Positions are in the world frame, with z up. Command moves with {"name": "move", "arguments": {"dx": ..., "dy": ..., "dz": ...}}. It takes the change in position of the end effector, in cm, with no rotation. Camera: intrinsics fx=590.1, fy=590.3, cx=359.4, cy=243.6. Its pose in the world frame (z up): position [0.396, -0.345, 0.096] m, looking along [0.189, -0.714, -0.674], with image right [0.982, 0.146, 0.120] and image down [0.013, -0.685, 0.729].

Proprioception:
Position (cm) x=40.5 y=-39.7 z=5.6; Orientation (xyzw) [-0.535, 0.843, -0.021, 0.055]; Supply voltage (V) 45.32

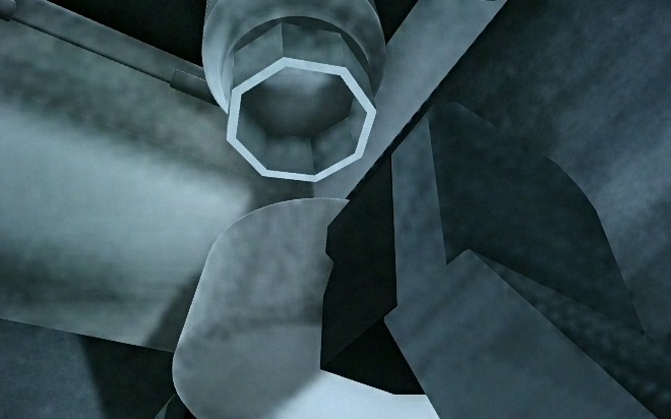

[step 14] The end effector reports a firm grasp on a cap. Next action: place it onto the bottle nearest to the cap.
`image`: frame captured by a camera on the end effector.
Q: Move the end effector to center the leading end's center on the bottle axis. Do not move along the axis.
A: {"name": "move", "arguments": {"dx": -0.2, "dy": -0.3, "dz": 0.0}}
